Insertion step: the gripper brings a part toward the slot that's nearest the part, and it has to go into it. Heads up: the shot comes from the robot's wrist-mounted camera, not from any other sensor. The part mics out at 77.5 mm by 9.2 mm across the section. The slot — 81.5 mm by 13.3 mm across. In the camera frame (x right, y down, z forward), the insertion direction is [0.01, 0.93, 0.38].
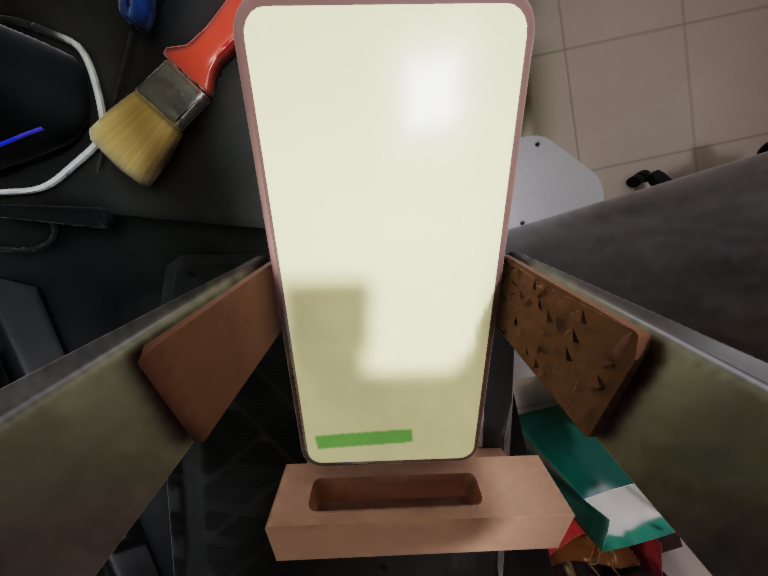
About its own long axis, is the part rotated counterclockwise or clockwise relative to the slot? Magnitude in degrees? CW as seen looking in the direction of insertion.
clockwise, 1°

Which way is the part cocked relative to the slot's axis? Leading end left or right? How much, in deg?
right, 1°

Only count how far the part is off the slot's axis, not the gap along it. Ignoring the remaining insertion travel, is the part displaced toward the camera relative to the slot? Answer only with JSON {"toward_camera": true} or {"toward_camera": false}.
{"toward_camera": false}

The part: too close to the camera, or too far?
Too far

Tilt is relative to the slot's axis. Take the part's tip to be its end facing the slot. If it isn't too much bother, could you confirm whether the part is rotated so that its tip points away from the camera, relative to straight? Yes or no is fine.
No

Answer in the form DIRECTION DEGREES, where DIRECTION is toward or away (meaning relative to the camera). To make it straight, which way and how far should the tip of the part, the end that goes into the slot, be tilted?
away 5
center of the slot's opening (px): [395, 490]
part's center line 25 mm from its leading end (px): [389, 413]
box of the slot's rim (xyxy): [306, 472, 485, 511]
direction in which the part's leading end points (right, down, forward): [0.02, 0.95, 0.30]
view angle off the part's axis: 37°
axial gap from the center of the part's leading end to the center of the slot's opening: 21 mm
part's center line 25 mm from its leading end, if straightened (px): [390, 417]
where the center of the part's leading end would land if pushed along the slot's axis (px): [389, 484]
